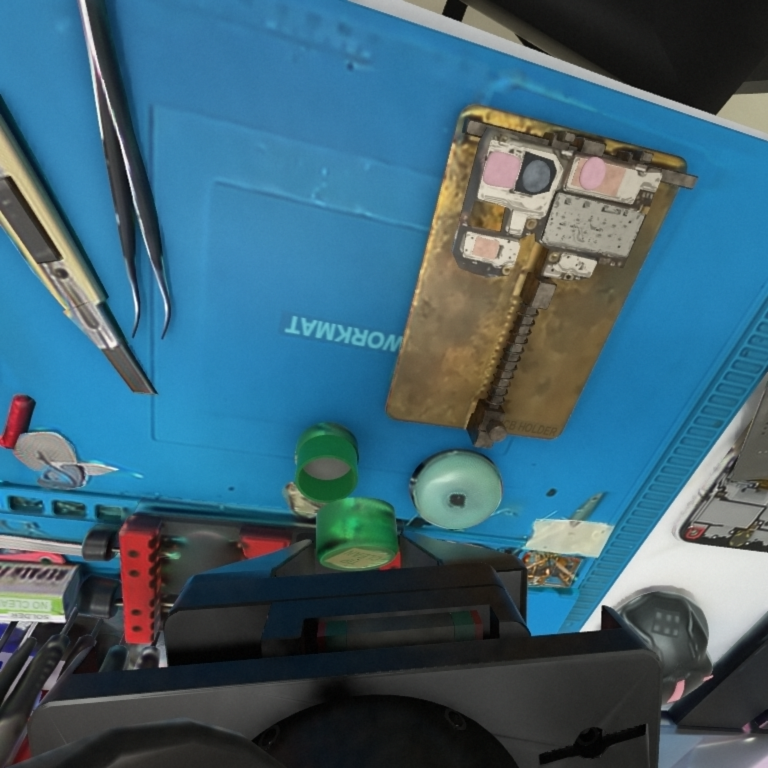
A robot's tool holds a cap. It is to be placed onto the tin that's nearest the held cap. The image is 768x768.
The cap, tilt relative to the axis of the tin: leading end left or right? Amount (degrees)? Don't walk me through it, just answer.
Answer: Left, 0.7°

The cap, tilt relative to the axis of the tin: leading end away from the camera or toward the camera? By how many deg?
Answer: Toward, 21.2°

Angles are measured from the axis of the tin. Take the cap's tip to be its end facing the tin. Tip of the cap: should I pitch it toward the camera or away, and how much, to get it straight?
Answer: Away, 21.2°
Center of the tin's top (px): (326, 479)
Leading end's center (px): (356, 514)
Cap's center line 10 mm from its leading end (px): (357, 540)
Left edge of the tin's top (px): (294, 480)
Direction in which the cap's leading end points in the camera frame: [-0.08, -0.78, 0.62]
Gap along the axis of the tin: 21 mm
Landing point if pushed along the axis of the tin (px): (354, 477)
